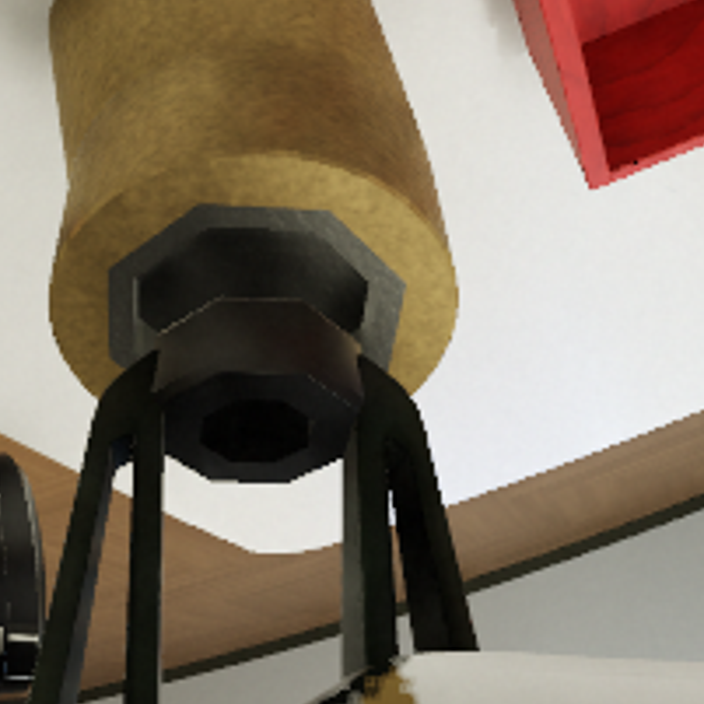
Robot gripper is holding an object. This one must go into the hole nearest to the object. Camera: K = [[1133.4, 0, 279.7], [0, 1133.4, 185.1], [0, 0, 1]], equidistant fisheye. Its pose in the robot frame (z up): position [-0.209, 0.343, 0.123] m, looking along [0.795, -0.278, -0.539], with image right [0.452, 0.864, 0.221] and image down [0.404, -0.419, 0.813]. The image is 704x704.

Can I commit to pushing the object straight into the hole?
Not yet. Tilt the object's tail end 7 deg to the near side, pivoting on its leading end. Shift the object 2.0 mm to the near side. Then push it straight in.
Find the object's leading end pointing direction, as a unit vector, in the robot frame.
[0.29, 0.05, -0.95]
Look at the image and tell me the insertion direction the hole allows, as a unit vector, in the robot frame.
[0.39, 0.00, -0.92]
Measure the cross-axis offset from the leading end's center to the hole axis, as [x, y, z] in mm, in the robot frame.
[-1.6, 0.9, -0.7]
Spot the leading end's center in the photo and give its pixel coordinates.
(254, 359)
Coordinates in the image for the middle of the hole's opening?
(253, 322)
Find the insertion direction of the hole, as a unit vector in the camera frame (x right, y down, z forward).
[-0.03, -0.59, 0.81]
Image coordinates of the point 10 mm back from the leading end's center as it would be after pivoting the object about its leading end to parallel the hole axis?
(255, 419)
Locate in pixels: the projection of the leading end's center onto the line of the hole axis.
(254, 347)
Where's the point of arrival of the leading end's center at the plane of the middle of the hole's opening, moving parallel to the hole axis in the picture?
(254, 334)
